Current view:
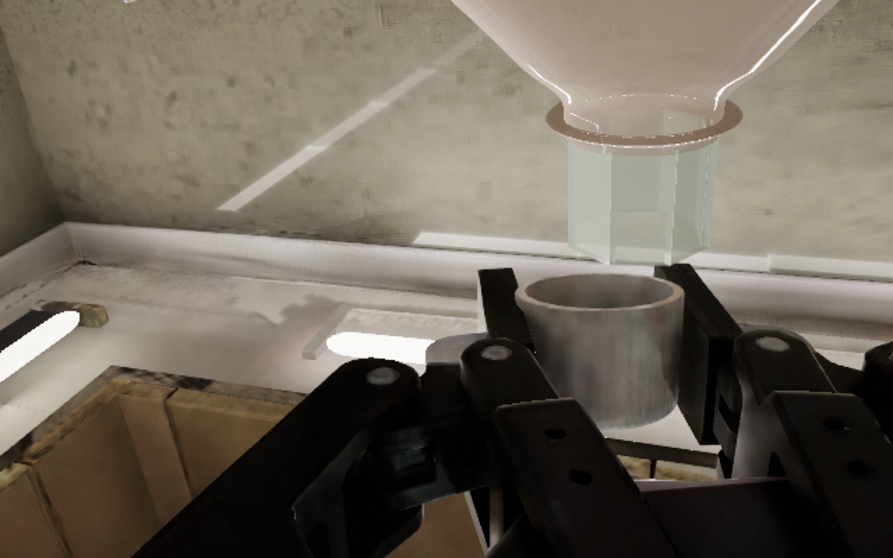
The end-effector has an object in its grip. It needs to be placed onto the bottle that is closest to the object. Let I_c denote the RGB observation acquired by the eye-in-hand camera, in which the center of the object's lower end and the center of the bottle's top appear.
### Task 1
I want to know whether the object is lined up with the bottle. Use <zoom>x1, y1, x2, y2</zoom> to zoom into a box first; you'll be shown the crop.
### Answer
<zoom>400, 180, 760, 540</zoom>
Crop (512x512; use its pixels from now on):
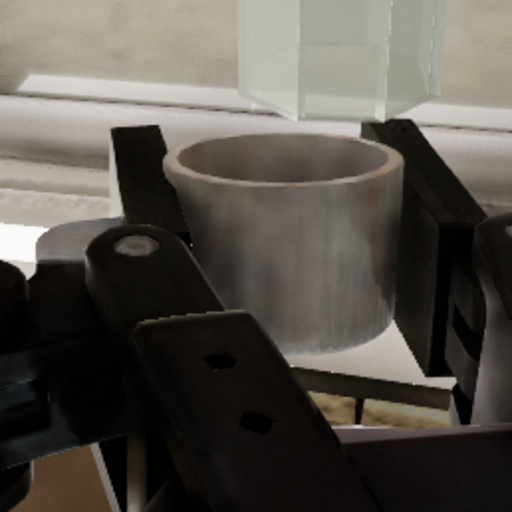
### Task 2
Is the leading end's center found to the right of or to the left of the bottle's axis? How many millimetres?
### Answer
7 mm left
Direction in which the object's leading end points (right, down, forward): [-0.03, -0.97, -0.23]
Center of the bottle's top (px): x=334, y=78
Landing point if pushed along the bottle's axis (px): x=282, y=83
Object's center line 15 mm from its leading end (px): x=279, y=259
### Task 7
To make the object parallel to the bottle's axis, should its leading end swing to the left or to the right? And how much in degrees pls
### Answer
0 deg
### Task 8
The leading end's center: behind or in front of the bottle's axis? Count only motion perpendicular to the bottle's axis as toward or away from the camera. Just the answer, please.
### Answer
In front
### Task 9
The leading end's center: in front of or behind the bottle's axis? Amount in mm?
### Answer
2 mm in front
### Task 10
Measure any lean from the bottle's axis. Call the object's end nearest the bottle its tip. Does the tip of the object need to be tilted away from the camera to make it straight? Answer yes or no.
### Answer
no
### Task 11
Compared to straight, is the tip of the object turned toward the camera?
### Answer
No
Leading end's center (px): x=281, y=154
